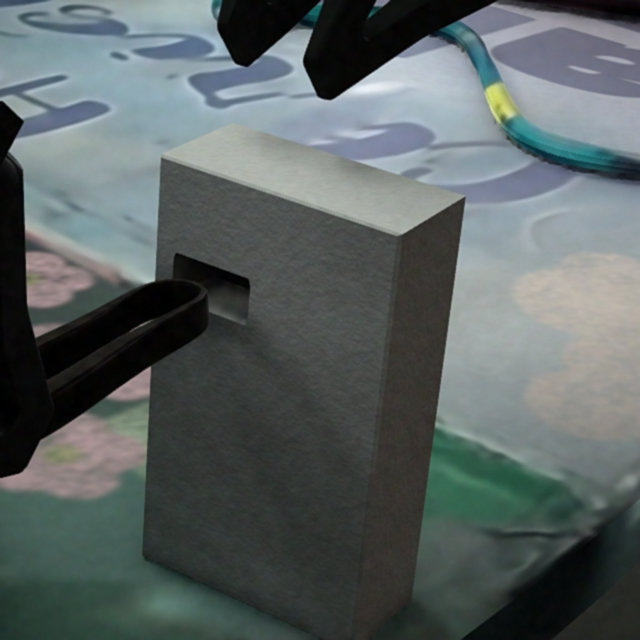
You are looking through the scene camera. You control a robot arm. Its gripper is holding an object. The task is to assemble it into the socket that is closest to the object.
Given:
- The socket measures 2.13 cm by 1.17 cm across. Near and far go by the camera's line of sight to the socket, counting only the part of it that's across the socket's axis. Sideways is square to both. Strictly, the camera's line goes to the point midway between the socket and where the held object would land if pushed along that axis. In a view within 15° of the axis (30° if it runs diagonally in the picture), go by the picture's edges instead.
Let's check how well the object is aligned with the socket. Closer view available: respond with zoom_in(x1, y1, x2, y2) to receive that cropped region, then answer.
zoom_in(0, 180, 360, 540)
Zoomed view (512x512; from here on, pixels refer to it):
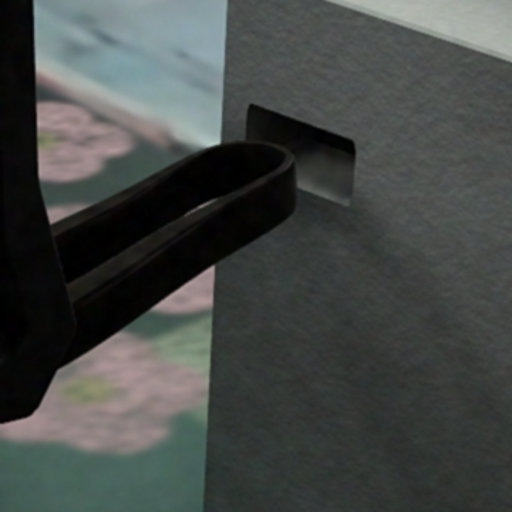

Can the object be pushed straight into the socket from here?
Not yet. Turn the object 7.0 degrees clockwise, as seen from its rear end. Then push it straight in.

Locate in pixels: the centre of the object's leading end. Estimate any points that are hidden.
(275,166)

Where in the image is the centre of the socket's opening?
(299,154)

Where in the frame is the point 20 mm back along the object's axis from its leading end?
(196,211)

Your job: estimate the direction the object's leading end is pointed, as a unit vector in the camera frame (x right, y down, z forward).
[0.53, -0.34, 0.77]

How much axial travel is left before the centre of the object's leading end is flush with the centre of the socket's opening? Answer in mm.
6.5 mm

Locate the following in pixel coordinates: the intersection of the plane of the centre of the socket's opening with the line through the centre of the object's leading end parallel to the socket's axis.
(299,153)

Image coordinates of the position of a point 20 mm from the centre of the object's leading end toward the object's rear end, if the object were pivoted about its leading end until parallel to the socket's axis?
(196,210)
